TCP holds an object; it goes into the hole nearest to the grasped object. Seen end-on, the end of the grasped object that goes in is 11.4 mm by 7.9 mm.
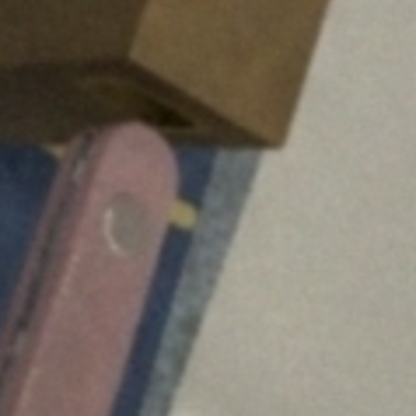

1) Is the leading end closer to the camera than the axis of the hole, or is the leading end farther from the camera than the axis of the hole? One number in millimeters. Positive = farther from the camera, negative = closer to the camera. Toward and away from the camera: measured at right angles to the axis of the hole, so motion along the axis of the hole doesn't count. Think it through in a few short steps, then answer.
Leading end at [133, 133], hole at [141, 105]
Gap along the axis ≈ 4.6 mm
Pushed straight in, it lands at [146, 95]
Its miss has a component of 11.8 px closer to the camera
Scale that way ≈ 2.47 px/mm
Offset = 11.8 / 2.47 = 4.8 mm
Answer: -4.8
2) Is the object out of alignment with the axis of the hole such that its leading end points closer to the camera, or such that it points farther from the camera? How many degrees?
11° farther
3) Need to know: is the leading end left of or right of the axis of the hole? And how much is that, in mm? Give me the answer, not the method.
0.2 mm right
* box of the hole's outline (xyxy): [78, 81, 204, 127]
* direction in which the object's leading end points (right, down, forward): [0.31, -0.82, 0.48]
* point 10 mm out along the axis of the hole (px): [112, 188]
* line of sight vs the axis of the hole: 74°
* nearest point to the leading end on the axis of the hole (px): [128, 142]
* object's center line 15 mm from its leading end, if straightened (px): [88, 264]
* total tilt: 11°
